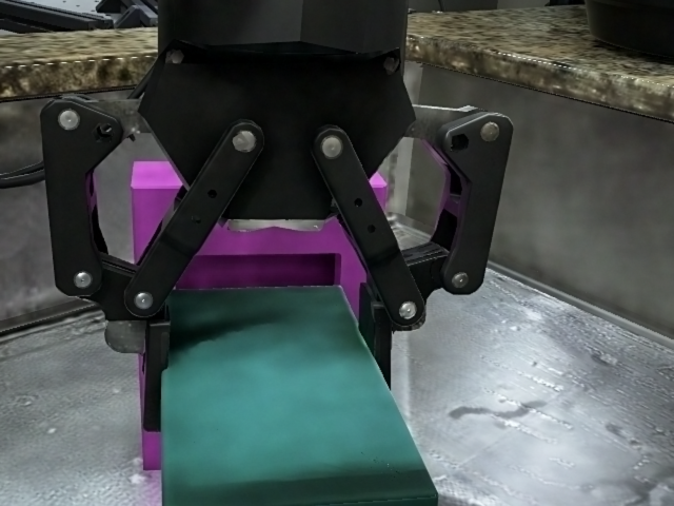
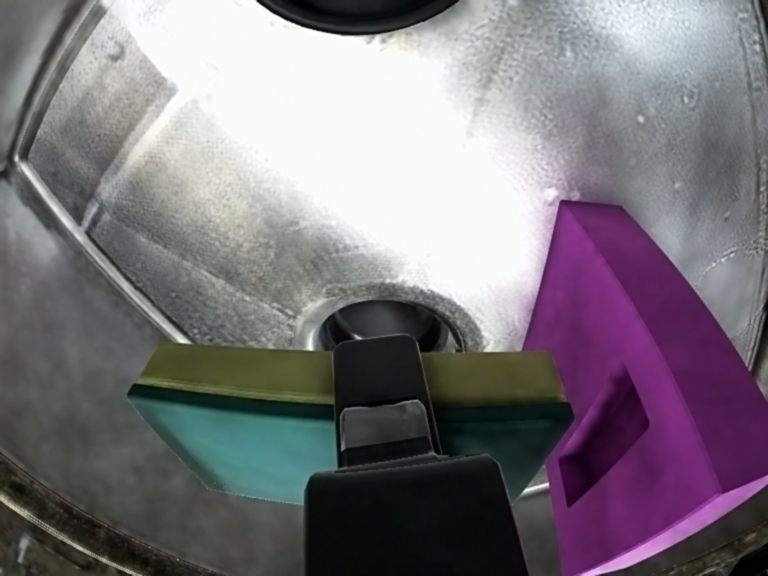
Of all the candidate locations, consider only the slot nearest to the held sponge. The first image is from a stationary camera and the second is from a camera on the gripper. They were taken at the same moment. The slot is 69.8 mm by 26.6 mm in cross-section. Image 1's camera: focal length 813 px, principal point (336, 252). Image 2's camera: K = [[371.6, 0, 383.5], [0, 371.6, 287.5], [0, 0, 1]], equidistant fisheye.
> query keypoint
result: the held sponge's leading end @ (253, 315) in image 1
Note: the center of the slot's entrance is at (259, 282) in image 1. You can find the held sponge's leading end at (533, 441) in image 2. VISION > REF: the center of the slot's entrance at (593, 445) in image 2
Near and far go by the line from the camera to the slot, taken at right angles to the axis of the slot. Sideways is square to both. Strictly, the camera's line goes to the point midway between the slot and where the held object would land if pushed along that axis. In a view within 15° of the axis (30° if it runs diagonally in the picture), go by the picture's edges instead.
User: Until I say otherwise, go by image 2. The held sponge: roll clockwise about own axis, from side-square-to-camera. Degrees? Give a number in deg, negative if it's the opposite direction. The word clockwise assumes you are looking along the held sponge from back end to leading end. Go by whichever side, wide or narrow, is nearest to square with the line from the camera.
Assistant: -27.9

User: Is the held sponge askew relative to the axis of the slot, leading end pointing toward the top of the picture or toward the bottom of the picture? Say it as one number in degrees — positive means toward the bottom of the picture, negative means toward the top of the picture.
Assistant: -0.5

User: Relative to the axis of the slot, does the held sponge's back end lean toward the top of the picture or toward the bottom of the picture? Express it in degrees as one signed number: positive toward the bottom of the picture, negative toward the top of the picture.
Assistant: 0.5

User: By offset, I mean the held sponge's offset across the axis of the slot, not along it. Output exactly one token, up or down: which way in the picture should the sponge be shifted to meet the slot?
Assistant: down

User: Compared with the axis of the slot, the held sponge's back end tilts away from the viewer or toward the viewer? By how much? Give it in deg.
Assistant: Toward, 0.5 degrees

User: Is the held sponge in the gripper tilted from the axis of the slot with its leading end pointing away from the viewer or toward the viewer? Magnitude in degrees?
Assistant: Away, 0.5 degrees

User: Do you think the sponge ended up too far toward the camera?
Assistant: Yes

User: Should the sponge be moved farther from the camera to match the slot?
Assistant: Yes
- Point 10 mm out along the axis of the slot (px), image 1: (262, 293)
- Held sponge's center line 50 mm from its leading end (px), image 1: (267, 382)
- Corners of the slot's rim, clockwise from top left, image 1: (174, 255), (342, 252), (338, 308), (175, 314)
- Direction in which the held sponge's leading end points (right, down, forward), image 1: [-0.19, -0.38, 0.90]
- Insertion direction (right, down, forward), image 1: [-0.19, -0.40, 0.90]
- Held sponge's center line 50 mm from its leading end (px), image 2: (385, 445)
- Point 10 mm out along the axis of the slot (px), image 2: (569, 448)
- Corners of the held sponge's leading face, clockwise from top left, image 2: (553, 346), (577, 419), (513, 509), (506, 454)
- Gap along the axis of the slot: 25.3 mm
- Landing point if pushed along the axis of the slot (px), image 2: (597, 434)
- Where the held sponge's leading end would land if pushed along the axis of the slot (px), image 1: (247, 287)
